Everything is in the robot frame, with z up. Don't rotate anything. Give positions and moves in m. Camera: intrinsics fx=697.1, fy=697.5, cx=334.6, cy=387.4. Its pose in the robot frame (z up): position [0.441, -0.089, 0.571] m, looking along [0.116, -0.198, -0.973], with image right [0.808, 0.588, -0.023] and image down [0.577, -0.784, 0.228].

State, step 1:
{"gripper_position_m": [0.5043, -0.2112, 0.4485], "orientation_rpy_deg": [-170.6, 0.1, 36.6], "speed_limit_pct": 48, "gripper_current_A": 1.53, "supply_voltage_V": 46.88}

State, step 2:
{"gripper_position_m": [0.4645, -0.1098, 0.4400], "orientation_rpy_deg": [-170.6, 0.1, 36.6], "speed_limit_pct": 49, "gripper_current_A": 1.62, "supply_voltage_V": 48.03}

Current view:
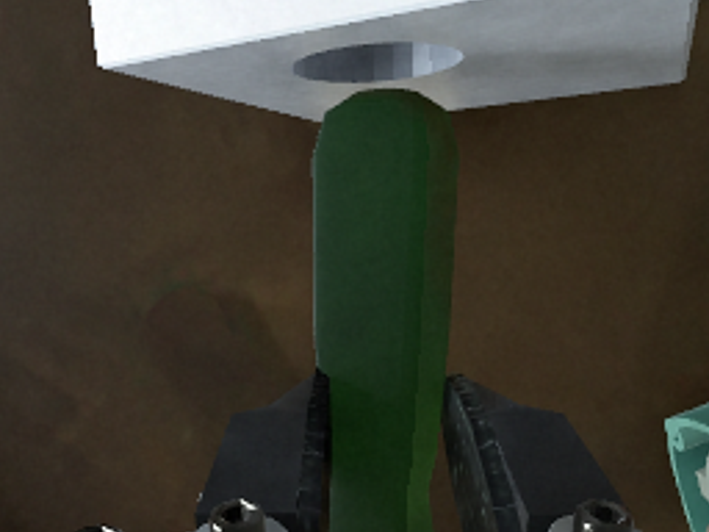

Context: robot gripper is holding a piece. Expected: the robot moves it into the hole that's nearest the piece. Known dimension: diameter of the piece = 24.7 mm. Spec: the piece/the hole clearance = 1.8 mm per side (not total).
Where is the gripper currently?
[0.4645, -0.1098, 0.4400]
